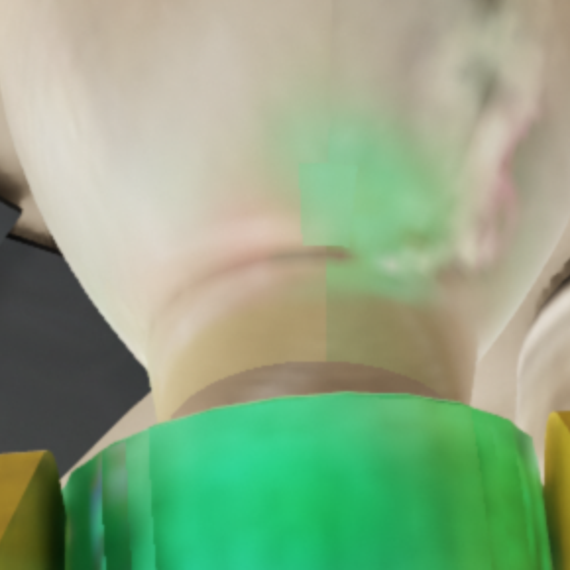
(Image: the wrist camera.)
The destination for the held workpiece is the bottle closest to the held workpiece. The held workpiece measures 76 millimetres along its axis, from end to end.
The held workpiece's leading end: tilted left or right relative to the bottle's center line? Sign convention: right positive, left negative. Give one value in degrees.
-4

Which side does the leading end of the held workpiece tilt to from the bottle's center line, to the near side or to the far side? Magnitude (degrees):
13° to the near side

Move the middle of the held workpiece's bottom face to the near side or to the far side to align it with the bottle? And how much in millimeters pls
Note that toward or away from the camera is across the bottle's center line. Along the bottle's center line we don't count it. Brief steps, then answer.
Leading end at x=299, y=474, bottle at x=313, y=448
Gap along the axis ≈ 10.9 mm
Pushed straight on, it lands at x=298, y=340
Its miss has a component of 107.5 px to the near side
Scale that way ≈ 7.34 px/mm
Offset = 107.5 / 7.34 = 14.6 mm
Answer: 14.6 mm to the far side
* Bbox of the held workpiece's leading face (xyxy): [59, 385, 535, 543]
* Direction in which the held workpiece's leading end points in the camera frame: [-0.10, -0.85, 0.52]
